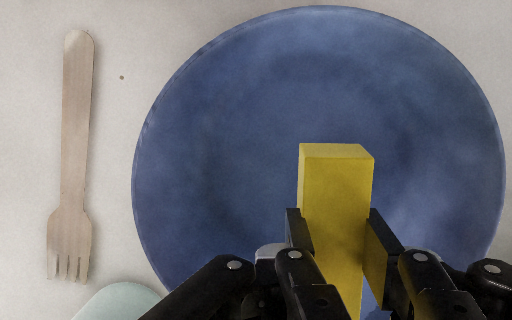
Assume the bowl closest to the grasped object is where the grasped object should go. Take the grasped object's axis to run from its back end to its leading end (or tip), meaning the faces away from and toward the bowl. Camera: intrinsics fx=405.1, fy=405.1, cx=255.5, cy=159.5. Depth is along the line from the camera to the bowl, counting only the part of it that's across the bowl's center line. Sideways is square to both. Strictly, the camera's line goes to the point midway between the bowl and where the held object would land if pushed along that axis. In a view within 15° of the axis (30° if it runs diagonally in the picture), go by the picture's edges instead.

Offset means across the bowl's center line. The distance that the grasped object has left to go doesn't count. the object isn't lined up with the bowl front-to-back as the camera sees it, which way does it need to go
forward, toward the camera
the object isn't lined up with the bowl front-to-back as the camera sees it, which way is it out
back, away from the camera
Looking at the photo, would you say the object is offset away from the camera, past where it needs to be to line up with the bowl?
Yes
